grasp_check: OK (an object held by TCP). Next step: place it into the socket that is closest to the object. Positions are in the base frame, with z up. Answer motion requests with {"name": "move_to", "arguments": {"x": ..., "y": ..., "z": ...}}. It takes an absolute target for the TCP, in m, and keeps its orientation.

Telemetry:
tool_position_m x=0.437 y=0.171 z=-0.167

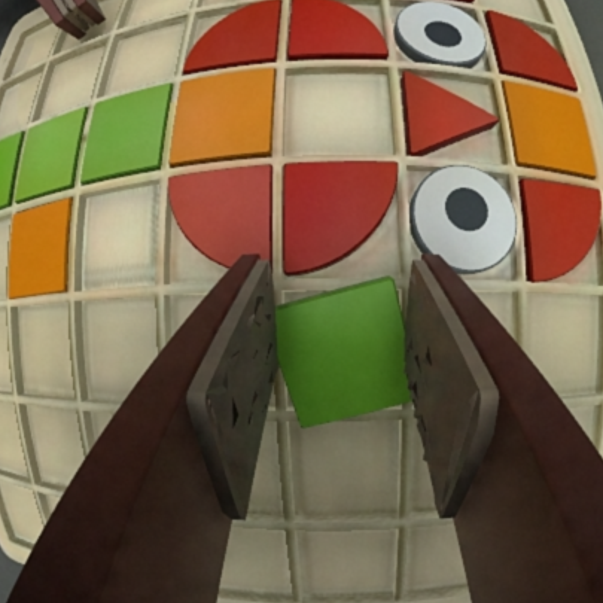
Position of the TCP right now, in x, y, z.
x=0.437 y=0.171 z=-0.167
